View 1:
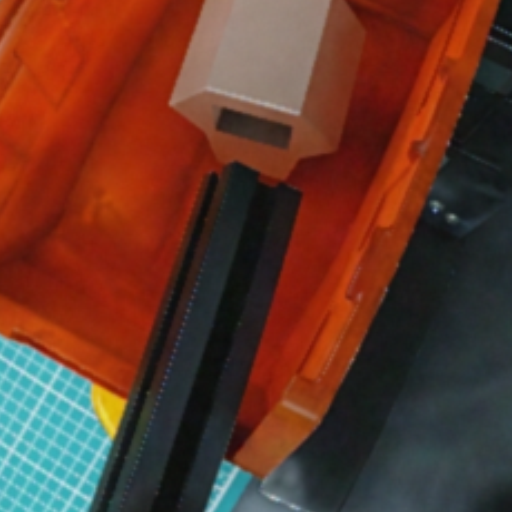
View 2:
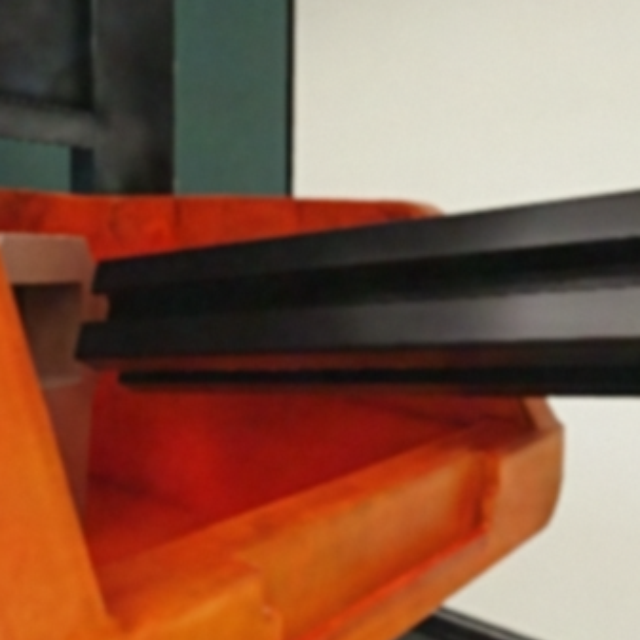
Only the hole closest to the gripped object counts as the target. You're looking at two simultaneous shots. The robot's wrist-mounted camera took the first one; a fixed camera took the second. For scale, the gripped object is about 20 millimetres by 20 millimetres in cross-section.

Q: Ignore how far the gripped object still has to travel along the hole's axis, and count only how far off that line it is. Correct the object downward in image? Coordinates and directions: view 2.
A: Yes
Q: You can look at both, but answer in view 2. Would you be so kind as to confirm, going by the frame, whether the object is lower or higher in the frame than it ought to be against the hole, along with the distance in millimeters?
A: Higher, 2.8 mm
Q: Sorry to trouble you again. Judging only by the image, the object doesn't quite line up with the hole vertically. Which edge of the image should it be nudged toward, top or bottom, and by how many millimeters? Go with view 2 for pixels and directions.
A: Bottom, 2.8 mm
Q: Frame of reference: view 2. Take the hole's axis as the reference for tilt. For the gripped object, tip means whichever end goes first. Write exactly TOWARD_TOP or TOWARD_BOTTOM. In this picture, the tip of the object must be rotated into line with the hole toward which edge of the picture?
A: TOWARD_TOP
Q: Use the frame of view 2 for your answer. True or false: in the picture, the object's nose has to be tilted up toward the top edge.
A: True
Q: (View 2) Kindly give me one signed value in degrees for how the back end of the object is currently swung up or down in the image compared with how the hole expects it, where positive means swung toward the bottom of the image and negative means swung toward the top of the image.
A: -6°
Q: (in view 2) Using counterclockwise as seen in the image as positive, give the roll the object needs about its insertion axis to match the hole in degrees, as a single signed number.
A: 27
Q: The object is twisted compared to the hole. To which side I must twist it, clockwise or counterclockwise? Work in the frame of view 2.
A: Counterclockwise
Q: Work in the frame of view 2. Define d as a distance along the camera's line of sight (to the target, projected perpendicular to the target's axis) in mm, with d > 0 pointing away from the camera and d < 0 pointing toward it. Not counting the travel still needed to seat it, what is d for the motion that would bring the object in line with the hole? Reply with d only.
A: -4.0
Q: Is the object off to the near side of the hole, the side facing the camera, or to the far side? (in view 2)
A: far
